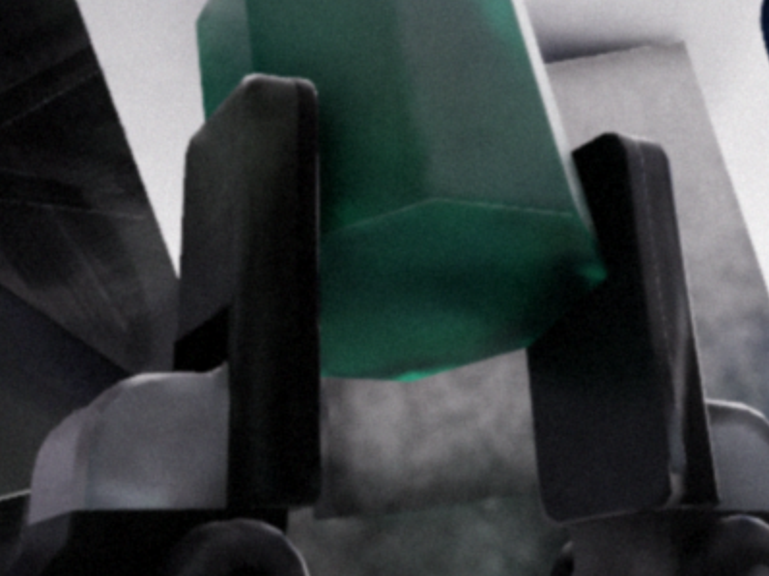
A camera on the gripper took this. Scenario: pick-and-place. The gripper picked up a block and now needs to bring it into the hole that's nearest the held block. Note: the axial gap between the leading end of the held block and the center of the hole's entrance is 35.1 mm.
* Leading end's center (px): (439, 212)
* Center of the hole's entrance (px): (437, 347)
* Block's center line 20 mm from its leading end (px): (384, 137)
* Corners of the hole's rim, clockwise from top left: (291, 237), (545, 192), (609, 477), (312, 527)
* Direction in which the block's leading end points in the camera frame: [0.33, 0.55, 0.77]
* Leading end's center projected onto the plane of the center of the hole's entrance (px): (464, 325)
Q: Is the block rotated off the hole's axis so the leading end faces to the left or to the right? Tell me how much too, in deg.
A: 12 deg right
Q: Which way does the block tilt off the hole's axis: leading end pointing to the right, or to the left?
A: Right
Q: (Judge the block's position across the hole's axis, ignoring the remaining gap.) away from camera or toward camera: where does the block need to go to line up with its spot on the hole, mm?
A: toward camera, 2.3 mm
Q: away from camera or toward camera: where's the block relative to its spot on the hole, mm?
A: away from camera, 2.3 mm
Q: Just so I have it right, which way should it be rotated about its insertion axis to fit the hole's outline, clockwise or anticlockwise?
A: Clockwise
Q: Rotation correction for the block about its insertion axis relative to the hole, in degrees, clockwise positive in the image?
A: +3
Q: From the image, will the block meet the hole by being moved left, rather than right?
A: Yes
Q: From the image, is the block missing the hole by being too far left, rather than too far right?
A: No
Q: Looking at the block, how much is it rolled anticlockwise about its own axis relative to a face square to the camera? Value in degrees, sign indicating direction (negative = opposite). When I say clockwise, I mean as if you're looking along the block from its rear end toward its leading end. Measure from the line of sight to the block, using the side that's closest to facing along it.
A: -21
